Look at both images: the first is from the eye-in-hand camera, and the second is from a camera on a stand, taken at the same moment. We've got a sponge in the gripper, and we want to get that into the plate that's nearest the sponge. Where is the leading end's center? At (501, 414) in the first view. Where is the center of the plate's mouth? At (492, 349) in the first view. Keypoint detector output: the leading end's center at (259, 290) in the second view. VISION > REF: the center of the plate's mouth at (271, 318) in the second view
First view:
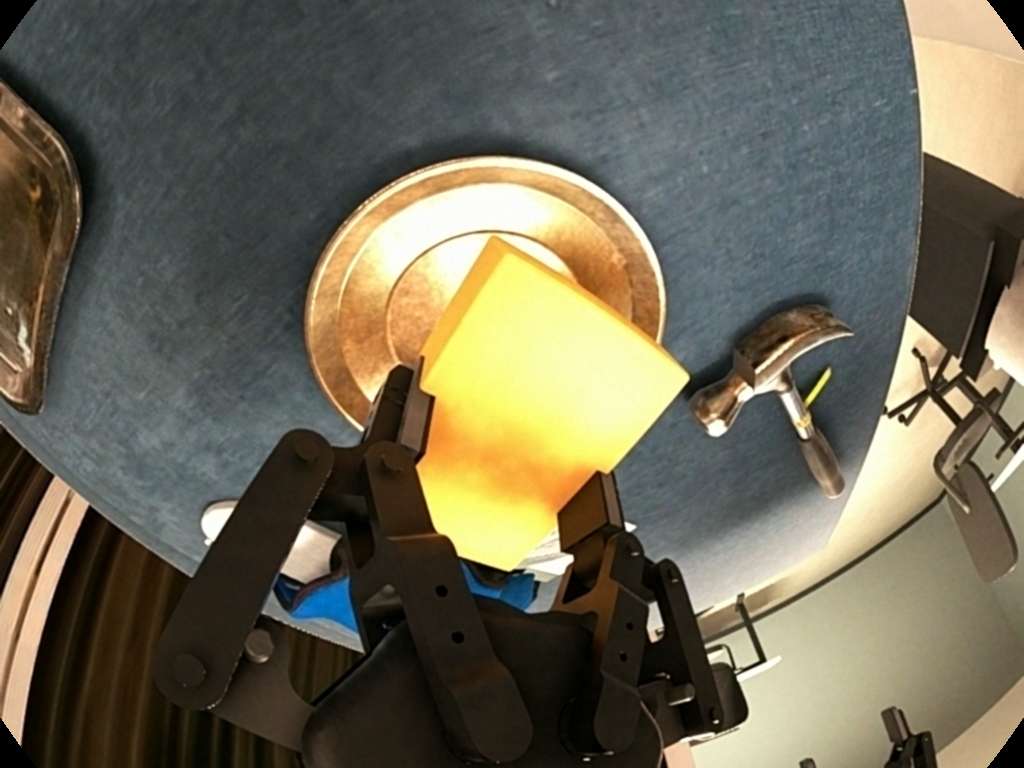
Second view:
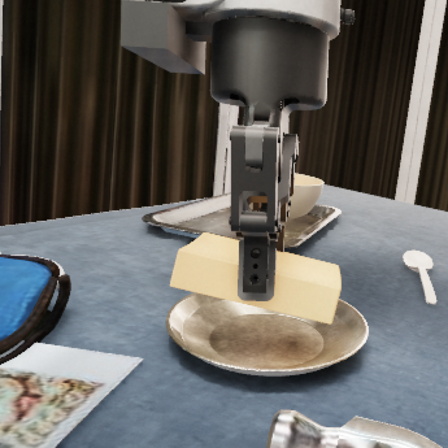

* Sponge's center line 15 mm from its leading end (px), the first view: (506, 440)
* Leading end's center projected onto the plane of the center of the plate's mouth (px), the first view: (494, 375)
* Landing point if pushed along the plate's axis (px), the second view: (255, 321)
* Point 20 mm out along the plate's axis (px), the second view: (274, 291)
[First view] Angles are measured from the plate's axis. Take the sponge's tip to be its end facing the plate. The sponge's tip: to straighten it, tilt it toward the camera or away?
Toward, by 10°.
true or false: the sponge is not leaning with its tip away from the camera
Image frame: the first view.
false
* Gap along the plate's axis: 21.9 mm
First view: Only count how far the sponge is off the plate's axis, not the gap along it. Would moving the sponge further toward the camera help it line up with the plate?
Yes
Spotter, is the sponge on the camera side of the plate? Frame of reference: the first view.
No
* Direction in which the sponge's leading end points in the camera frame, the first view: [-0.13, -0.49, 0.86]
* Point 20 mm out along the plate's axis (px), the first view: (498, 383)
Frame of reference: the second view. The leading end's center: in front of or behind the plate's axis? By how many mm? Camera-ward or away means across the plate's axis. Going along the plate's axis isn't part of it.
6.3 mm in front
